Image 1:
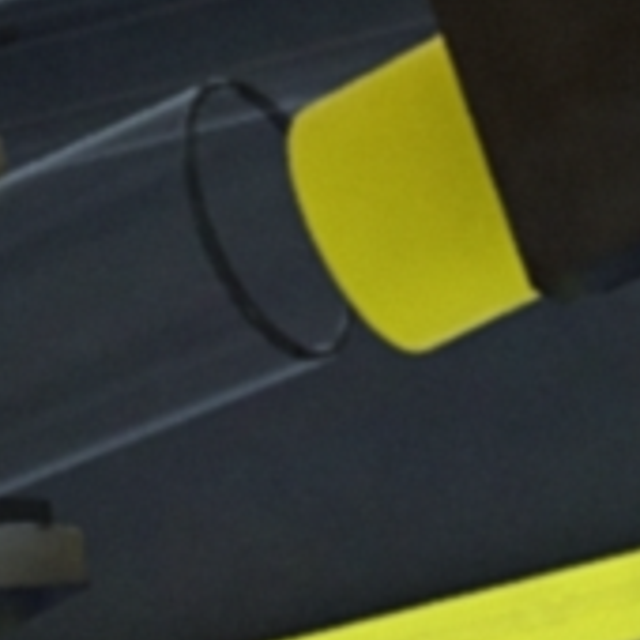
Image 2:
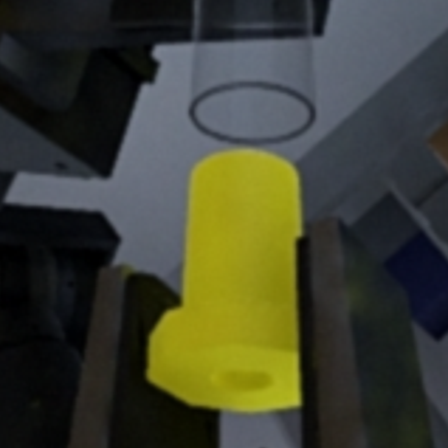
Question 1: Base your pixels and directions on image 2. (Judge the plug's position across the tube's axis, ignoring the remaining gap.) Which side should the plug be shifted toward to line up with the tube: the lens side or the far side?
the lens side
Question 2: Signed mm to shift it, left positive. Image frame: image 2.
-1 mm
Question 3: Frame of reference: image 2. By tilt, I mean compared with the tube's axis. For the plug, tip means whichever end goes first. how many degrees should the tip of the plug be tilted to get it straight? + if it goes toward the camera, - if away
+6°
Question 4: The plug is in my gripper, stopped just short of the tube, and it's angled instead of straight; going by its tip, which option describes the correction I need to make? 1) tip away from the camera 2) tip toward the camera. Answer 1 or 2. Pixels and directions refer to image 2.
2
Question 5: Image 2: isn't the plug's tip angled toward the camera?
no
